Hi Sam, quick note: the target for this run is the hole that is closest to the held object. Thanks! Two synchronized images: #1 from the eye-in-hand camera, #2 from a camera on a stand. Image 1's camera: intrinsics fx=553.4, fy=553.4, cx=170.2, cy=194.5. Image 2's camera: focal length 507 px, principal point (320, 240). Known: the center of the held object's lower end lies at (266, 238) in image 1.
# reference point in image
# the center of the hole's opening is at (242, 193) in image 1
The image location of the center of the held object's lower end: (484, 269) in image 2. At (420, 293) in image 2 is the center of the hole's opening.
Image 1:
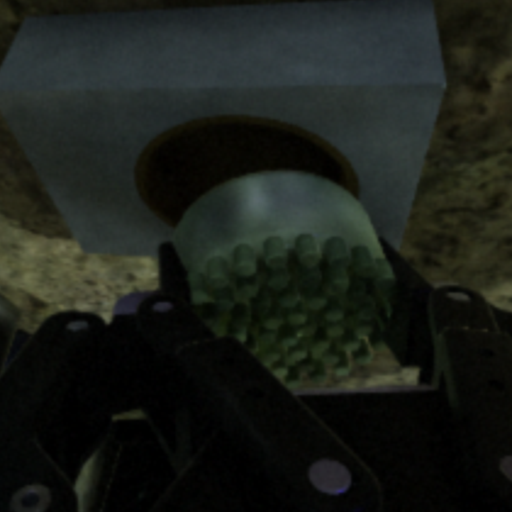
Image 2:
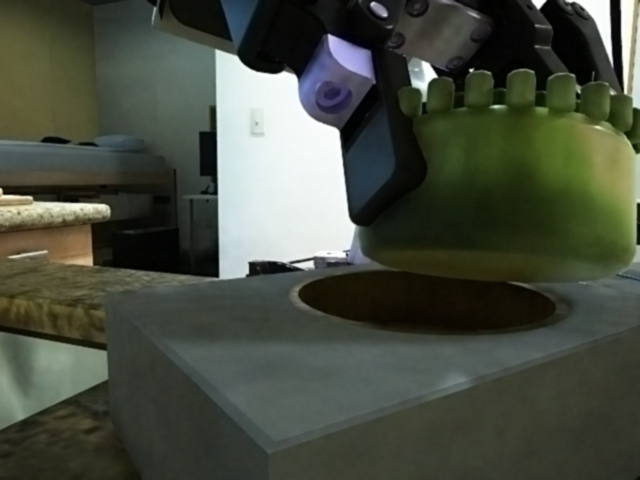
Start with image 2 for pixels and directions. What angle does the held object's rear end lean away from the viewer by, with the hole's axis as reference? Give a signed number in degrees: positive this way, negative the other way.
17

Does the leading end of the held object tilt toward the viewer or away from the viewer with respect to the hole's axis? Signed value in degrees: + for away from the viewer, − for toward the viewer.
-17

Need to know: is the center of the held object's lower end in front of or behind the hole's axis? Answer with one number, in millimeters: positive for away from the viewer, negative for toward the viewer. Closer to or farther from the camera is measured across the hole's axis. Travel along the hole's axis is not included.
-3.5

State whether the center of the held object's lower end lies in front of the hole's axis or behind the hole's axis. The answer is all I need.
in front

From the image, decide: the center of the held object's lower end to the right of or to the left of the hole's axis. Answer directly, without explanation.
right
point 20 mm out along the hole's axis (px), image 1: (236, 249)
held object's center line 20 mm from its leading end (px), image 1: (277, 289)
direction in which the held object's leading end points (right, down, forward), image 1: [-0.03, -0.67, 0.74]
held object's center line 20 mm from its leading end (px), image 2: (488, 187)
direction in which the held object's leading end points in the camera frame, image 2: [-0.10, 0.98, -0.15]
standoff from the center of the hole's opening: 7.6 mm
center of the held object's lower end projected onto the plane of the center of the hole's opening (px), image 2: (482, 301)
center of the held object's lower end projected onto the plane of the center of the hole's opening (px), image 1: (268, 218)
